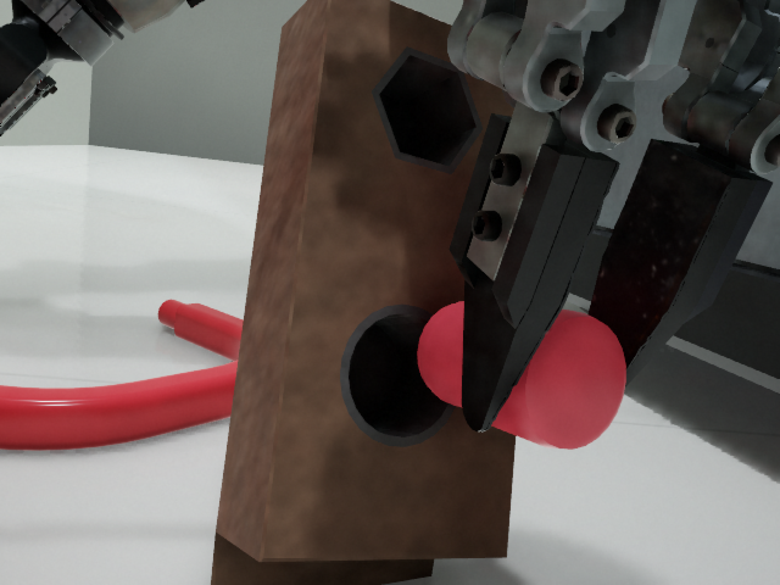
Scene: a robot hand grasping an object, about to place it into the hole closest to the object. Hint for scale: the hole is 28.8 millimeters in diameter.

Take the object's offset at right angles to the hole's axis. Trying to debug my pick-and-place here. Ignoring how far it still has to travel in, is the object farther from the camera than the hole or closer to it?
Farther
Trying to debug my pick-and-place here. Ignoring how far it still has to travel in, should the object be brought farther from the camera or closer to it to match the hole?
Closer
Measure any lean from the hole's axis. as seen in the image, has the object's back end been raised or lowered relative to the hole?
it's been lowered.
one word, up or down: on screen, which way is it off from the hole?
up
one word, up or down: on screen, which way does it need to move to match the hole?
down
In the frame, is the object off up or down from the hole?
up
